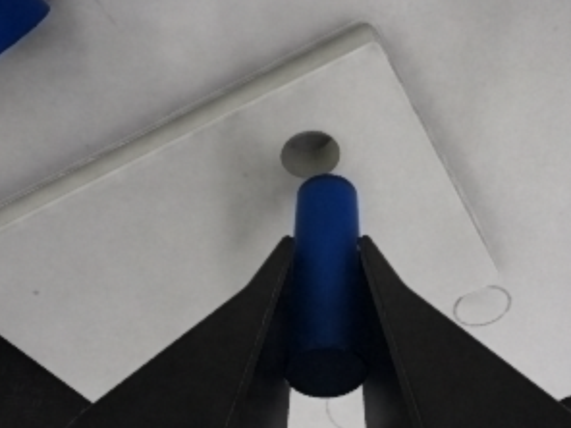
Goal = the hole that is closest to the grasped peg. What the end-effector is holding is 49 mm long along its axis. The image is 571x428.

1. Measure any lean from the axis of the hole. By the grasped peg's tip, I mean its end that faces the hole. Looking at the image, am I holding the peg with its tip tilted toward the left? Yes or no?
No
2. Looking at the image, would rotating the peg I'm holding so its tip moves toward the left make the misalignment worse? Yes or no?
No
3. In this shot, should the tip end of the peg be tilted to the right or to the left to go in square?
It should be tilted to the left.
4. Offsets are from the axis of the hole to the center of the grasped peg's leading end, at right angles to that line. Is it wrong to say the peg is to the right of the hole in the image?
No
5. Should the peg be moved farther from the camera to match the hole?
No
